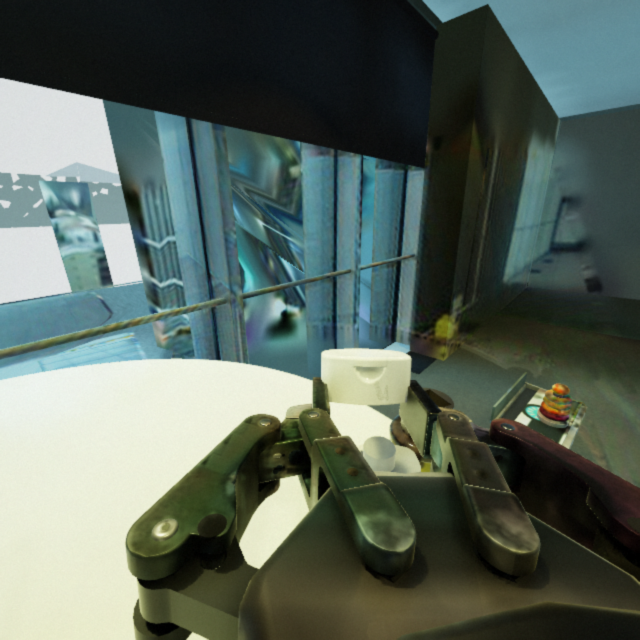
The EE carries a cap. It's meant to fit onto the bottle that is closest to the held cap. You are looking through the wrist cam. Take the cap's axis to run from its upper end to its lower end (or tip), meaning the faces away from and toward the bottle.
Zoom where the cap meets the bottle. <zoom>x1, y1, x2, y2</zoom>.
<zoom>300, 320, 460, 480</zoom>
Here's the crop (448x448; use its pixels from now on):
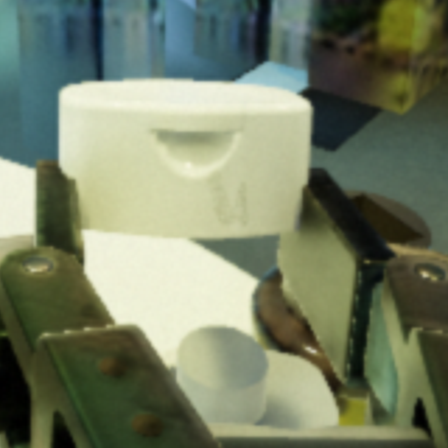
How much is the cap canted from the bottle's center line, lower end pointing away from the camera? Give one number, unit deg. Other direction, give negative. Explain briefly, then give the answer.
If it were straight, the cap would be seen about 57° from end-on
It's seen about 73° from end-on
Its upper end leans 73 - 57 = 16° away from the camera, so its lower end points toward the camera
Answer: -16
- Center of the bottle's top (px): (222, 355)
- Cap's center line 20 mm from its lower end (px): (182, 109)
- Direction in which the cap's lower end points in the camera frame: [-0.02, 1.00, 0.06]
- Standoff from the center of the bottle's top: 32.4 mm
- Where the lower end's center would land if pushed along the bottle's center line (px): (176, 351)
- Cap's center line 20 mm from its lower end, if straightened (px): (180, 118)
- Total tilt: 16°
